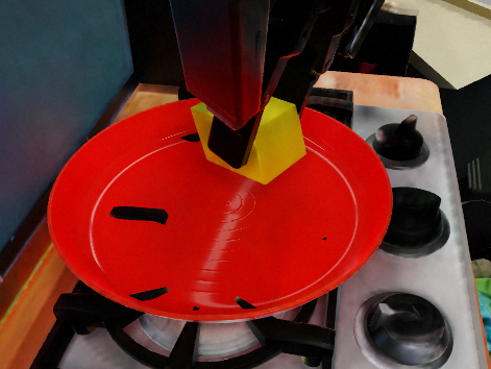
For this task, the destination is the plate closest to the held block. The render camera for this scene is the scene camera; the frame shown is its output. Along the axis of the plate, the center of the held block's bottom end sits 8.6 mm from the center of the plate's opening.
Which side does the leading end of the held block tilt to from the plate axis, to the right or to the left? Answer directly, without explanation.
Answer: Left
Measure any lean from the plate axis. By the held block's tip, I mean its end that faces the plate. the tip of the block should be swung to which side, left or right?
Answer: right
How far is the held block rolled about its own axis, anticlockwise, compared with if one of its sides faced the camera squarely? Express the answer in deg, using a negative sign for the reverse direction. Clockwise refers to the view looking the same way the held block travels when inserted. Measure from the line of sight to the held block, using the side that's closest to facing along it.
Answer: -35
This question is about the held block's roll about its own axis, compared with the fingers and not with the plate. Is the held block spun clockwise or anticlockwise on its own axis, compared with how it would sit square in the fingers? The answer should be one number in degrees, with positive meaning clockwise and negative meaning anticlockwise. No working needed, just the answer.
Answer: 1
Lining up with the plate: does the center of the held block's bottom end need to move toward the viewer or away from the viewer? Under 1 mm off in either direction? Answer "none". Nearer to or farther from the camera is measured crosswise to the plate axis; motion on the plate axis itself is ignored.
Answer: Toward
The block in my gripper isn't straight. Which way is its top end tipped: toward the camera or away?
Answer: Away from the camera.
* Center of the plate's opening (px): [224, 181]
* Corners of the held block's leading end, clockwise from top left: [205, 159], [250, 132], [306, 154], [265, 185]
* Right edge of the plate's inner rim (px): [384, 173]
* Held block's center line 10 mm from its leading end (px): [257, 140]
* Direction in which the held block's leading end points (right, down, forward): [-0.06, 0.71, 0.70]
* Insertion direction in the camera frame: [-0.02, 0.64, 0.76]
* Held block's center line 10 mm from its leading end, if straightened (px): [256, 141]
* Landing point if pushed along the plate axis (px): [257, 169]
